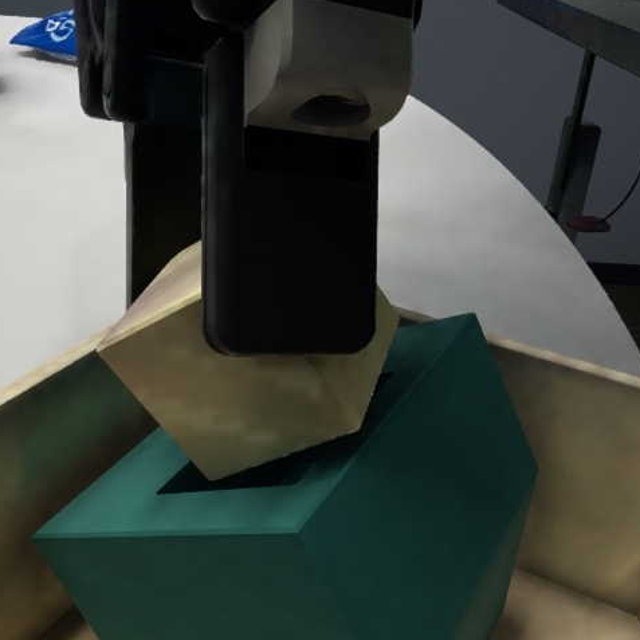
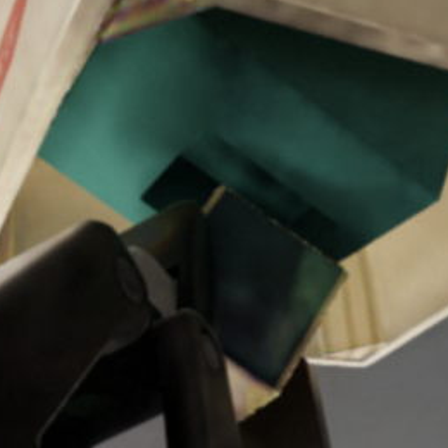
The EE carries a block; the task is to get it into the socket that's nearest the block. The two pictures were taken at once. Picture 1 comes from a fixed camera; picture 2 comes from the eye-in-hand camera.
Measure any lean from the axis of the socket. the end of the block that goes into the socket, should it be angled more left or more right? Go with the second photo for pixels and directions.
left
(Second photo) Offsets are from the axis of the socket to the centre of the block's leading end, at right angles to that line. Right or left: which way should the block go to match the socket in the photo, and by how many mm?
Left, 9.5 mm
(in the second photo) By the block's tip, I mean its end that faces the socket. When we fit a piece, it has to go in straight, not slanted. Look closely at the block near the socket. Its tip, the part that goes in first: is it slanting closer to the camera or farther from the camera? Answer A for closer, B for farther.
A
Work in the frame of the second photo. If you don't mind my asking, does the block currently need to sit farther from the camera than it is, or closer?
closer
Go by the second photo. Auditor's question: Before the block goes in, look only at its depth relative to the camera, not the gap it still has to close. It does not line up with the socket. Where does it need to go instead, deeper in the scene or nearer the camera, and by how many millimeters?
Nearer the camera, 1.7 mm
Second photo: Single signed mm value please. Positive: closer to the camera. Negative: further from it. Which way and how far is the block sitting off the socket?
-1.7
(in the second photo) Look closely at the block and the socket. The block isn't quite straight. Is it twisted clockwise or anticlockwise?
anticlockwise
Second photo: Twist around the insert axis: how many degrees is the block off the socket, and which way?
11°, counterclockwise
